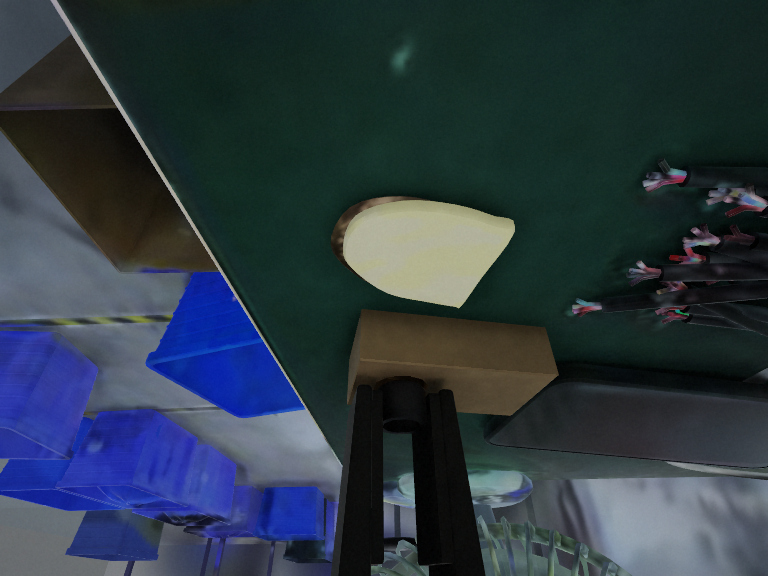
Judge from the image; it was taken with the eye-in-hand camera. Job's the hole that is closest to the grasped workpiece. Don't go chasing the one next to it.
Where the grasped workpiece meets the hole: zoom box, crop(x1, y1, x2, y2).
crop(340, 330, 450, 440)
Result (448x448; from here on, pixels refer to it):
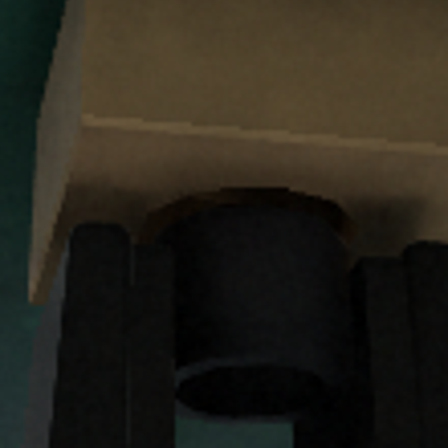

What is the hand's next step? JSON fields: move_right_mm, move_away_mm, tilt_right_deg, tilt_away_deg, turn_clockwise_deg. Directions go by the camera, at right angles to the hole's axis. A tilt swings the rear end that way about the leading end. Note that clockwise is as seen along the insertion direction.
{"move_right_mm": 0.2, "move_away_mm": 3.9, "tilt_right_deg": -1, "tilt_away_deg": 0, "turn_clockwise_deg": 0}
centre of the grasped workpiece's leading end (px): (245, 247)
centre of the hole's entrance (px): (248, 234)
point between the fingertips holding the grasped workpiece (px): (235, 300)
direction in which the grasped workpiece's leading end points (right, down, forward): [-0.02, -0.79, 0.61]
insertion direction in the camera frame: [0.00, -0.79, 0.61]
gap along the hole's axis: 2.7 mm
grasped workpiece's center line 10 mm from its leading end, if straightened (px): (249, 381)
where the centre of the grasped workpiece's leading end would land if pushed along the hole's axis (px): (244, 212)
